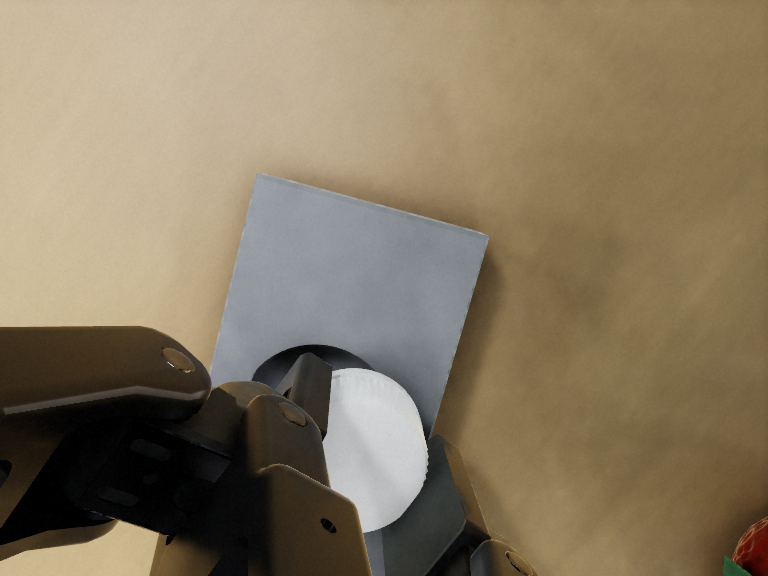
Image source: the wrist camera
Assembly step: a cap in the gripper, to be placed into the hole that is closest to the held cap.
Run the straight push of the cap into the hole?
No. Tilt the cap's tail end 5 deg to the left, pivoting on its leading end. Shift the cap 8.8 mm to the left. Then guide it straight in.
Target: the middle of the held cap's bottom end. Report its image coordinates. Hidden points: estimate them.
(352, 434)
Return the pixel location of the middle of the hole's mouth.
(316, 422)
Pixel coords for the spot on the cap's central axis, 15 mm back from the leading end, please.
(354, 463)
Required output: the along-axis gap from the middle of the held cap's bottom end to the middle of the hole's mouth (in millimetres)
1.8 mm
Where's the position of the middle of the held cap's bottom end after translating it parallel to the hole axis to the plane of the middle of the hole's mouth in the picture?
(353, 431)
